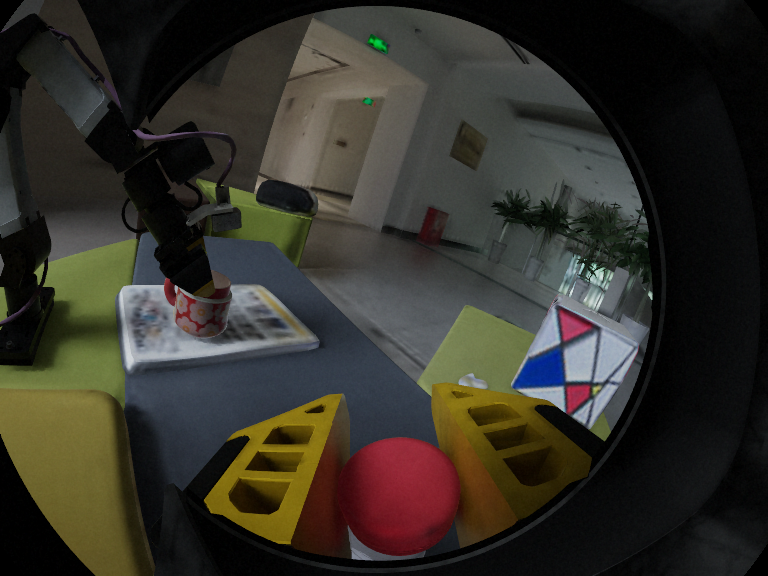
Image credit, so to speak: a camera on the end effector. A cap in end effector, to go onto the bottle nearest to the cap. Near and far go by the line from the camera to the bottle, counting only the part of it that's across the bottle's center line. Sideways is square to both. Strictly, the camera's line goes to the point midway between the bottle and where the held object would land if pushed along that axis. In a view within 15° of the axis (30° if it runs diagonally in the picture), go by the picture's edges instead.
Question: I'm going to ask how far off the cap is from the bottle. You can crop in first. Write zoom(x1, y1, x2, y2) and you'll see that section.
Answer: zoom(310, 406, 480, 576)
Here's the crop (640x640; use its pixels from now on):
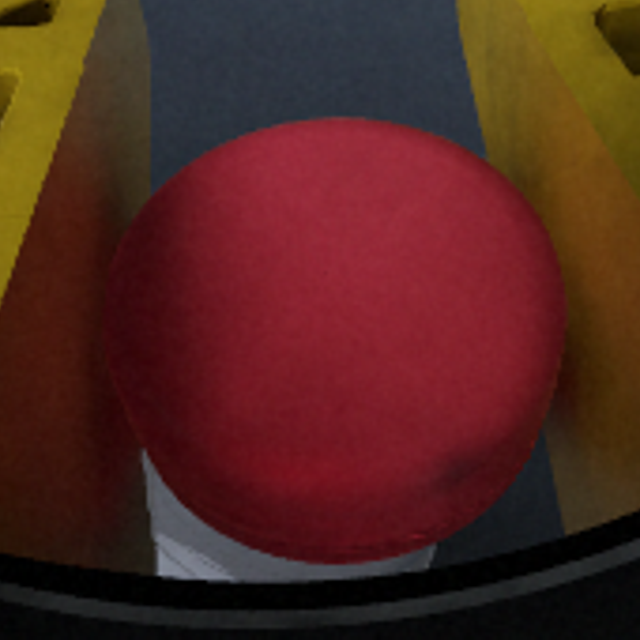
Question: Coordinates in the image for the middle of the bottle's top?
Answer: (311, 423)
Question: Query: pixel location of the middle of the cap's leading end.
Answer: (340, 381)
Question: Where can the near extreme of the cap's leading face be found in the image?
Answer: (239, 546)
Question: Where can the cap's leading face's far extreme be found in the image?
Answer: (424, 231)
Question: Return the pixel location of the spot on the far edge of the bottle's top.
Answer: (385, 318)
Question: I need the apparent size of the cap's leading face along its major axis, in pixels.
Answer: 412 px
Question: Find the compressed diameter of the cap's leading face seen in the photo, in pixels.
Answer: 346 px
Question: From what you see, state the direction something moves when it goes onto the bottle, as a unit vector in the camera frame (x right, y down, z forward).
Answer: [-0.30, 0.90, 0.30]
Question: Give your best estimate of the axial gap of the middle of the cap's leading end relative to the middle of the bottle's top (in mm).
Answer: 7.1 mm
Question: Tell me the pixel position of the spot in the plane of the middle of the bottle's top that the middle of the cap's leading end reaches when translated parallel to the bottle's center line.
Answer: (310, 423)
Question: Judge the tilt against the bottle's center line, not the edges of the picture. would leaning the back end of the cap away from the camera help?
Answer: yes
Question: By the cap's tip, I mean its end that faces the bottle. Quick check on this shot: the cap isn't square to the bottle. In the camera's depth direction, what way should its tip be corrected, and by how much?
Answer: Toward the camera, 18°
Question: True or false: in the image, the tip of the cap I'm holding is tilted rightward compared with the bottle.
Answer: True
